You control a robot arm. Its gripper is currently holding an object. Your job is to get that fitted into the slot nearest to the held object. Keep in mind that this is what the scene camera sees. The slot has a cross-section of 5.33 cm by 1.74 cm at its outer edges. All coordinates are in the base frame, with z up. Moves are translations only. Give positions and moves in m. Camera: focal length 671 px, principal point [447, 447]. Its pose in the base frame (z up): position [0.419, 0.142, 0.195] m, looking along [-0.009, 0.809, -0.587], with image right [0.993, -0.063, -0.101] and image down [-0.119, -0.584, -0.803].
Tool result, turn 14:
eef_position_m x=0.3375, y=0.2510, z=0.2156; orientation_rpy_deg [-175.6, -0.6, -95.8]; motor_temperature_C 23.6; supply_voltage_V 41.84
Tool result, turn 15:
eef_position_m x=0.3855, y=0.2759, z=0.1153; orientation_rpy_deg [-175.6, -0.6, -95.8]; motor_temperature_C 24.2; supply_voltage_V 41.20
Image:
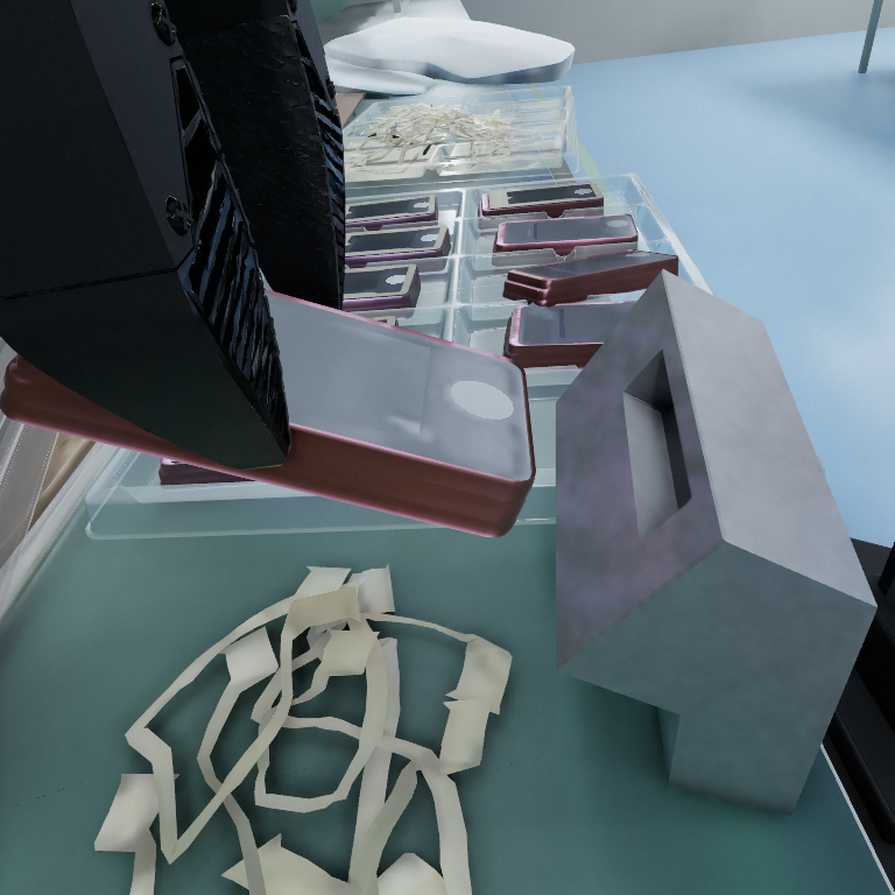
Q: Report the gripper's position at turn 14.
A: x=0.3375, y=0.2510, z=0.2156
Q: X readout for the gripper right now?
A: 0.3855
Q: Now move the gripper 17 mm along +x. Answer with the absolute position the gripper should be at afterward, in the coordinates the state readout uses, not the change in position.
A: x=0.4025, y=0.2759, z=0.1153
